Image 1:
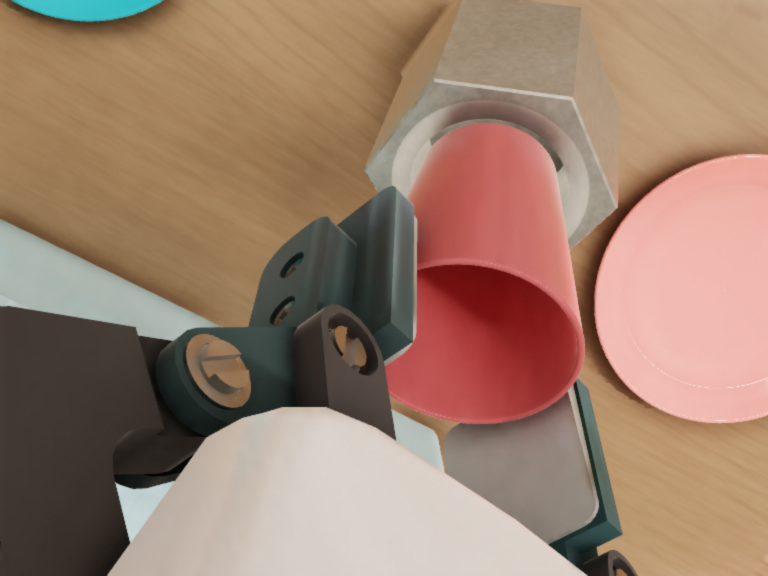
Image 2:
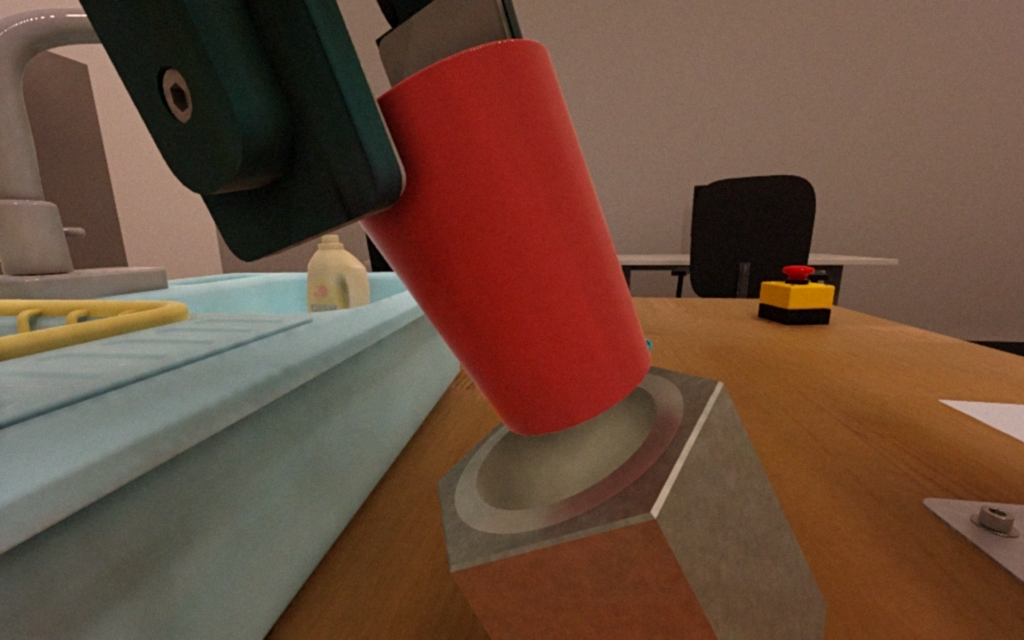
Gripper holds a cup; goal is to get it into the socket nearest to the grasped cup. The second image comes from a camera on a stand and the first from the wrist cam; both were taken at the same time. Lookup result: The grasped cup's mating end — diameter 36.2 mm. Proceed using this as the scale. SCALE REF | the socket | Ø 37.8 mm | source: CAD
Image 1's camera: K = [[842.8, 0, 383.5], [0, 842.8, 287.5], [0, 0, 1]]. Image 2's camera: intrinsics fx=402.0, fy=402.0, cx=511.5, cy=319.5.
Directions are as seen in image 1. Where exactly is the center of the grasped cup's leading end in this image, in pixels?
(487, 182)
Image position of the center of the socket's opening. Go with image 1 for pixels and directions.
(487, 189)
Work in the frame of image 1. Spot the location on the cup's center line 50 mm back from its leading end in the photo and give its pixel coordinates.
(467, 336)
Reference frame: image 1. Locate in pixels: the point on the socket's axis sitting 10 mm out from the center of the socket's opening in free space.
(482, 213)
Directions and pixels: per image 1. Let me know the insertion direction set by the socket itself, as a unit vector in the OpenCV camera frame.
[0.21, -0.64, 0.74]
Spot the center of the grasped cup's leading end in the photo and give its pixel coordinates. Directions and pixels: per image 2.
(574, 384)
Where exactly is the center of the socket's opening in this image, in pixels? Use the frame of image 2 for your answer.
(561, 437)
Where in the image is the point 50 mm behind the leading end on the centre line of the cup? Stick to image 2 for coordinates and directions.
(448, 141)
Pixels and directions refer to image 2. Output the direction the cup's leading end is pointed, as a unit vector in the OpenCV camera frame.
[0.46, 0.87, 0.18]
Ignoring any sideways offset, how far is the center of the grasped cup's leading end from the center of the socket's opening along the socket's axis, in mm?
7.6 mm
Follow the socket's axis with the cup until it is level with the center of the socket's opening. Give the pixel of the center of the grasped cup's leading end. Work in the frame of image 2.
(591, 417)
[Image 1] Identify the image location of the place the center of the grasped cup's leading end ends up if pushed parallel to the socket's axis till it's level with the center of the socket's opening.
(491, 164)
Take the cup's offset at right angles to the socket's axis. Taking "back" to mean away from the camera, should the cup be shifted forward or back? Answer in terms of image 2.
forward
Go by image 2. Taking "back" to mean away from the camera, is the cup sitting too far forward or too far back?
too far back
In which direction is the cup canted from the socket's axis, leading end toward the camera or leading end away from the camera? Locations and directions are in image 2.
Away
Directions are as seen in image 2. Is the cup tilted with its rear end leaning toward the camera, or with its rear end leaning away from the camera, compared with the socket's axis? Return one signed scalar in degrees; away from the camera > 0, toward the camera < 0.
-3
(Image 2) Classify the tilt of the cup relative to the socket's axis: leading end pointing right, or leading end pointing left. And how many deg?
0 deg
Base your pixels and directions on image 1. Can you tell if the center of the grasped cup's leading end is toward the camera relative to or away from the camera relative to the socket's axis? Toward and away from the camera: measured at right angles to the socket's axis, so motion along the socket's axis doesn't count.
Toward
